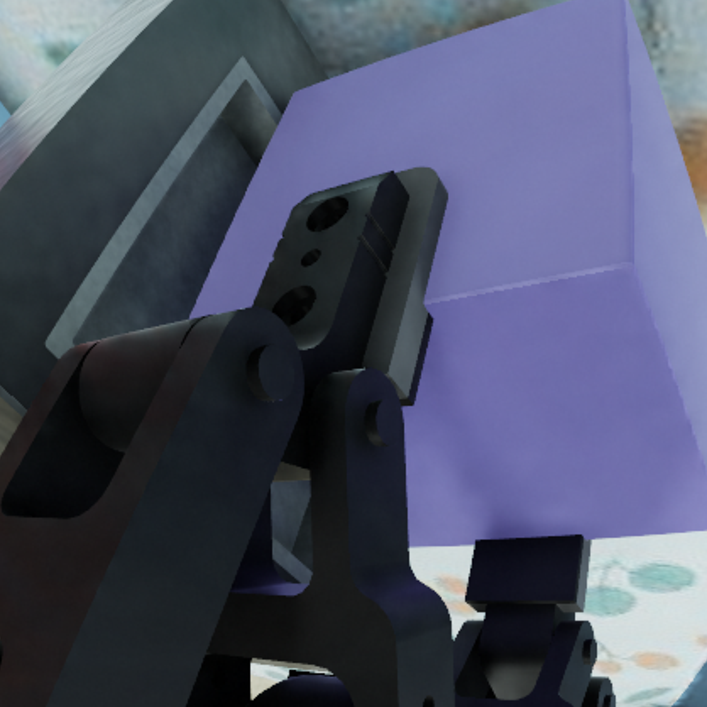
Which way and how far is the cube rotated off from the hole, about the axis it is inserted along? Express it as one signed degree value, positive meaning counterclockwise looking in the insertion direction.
+4°
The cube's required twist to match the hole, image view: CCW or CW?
CW
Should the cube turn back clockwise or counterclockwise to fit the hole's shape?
clockwise
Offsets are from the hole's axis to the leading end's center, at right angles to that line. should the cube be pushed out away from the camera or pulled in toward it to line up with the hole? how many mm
pulled in toward the camera, 17.0 mm
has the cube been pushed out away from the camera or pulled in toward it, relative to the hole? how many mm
pushed out away from the camera, 17.0 mm
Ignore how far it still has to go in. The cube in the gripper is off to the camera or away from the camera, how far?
Away from the camera, 17.0 mm.
